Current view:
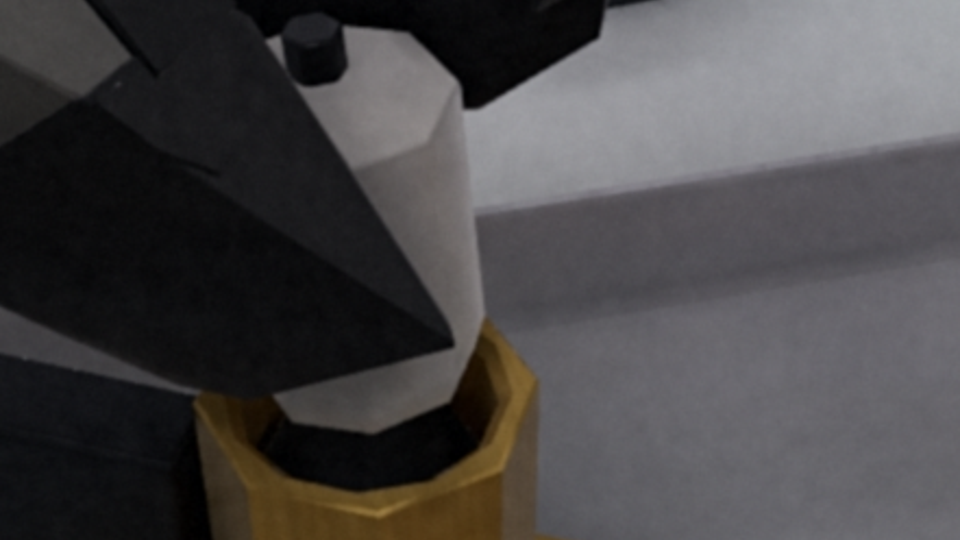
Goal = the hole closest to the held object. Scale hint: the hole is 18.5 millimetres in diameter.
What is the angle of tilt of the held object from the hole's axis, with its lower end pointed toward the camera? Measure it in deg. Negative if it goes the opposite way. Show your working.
If it were straight, the held object would be seen about 48° from end-on
It's seen about 50° from end-on
Its tail end leans 50 - 48 = 2° away from the camera, so its lower end points toward the camera
So: 2
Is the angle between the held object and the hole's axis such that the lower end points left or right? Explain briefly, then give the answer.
Lower end at (366, 363)
20 mm back along its center line: (326, 124)
If it were straight, that would be at (353, 128)
The difference has a component of 26.0 px left
At about 15.85 px/mm, that's 26.0 / 15.85 = 1.6 mm
Its tail end leans asin(1.6 / 20) = 5° that way, so its lower end points right
So: Right
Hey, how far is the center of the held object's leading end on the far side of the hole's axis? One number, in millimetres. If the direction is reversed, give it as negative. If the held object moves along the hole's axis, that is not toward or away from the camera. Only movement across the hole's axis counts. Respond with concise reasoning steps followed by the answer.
Lower end at (366, 363), hole at (368, 389)
Gap along the axis ≈ 2.9 mm
Pushed straight in, it lands at (368, 393)
Its miss has a component of 3.5 px toward the camera
Scale that way ≈ 9.53 px/mm
Offset = 3.5 / 9.53 = 0.4 mm
So: -0.4
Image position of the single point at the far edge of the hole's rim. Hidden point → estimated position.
(363, 301)
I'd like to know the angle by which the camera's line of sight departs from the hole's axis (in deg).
47°
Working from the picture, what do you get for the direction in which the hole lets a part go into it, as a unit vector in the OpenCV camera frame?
[-0.02, 0.68, 0.74]
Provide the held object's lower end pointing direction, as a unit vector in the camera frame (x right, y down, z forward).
[0.06, 0.69, 0.72]
